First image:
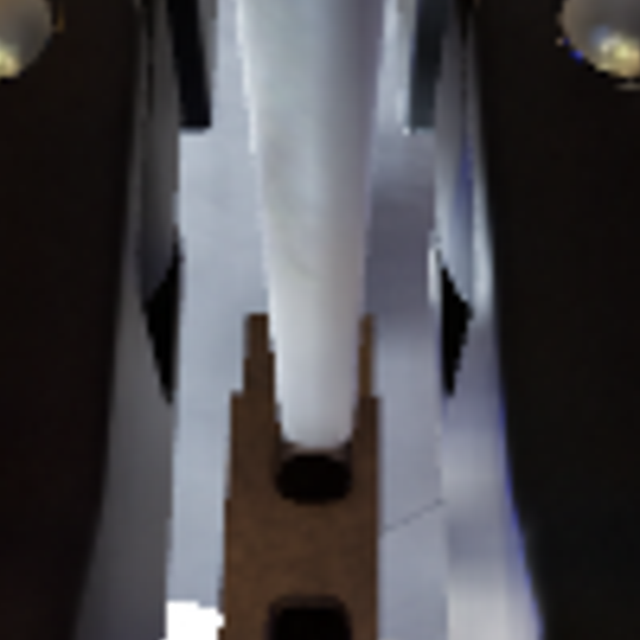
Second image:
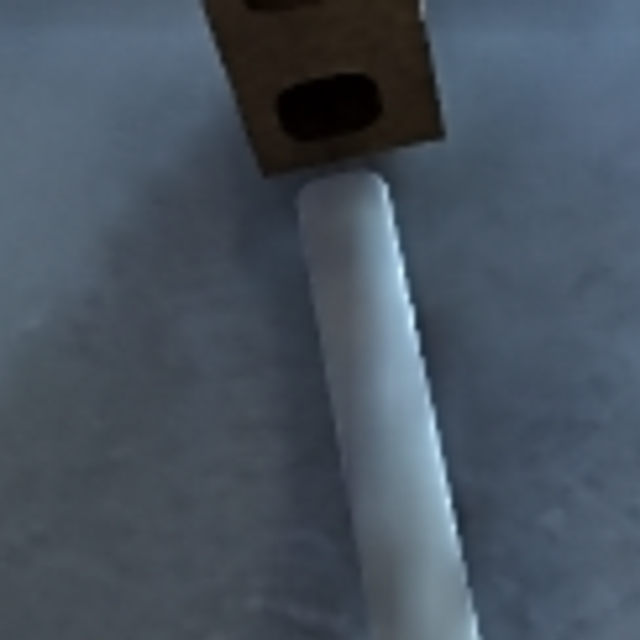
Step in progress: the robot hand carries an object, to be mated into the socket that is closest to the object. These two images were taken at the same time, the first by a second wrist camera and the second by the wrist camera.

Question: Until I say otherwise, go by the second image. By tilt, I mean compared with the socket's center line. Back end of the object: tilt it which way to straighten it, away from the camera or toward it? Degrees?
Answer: Toward the camera, 6°
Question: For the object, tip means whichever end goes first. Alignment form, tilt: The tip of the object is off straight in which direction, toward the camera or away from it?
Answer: The tip is off straight by 6° toward the camera.
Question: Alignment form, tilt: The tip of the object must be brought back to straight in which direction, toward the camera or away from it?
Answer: The tip must be brought back 6° away from the camera.
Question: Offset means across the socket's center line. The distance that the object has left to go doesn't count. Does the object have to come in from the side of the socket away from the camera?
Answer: Yes
